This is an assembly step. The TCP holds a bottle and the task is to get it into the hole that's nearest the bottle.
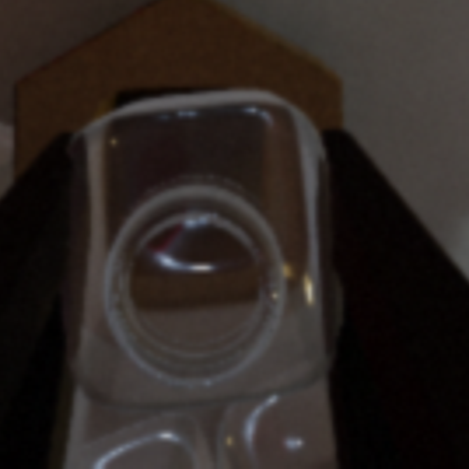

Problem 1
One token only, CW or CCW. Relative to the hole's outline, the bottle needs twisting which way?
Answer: CW
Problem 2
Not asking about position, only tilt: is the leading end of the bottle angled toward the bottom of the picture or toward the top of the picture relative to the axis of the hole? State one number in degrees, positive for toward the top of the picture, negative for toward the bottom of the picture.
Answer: -5
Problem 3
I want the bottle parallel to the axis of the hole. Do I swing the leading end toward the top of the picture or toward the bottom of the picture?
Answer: up
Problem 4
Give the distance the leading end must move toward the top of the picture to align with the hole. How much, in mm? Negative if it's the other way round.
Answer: -2.1
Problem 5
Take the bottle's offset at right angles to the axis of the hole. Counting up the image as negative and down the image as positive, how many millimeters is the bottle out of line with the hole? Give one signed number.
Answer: -2.1 mm
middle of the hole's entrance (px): (178, 180)
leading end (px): (204, 195)
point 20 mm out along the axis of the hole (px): (170, 209)
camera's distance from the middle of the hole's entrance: 16.5 cm
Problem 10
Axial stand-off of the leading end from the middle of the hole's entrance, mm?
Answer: Hard to tell when looking along the axis: probably 16 to 34 mm. A look from the side would settle it.
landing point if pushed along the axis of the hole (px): (208, 167)
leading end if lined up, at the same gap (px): (170, 210)
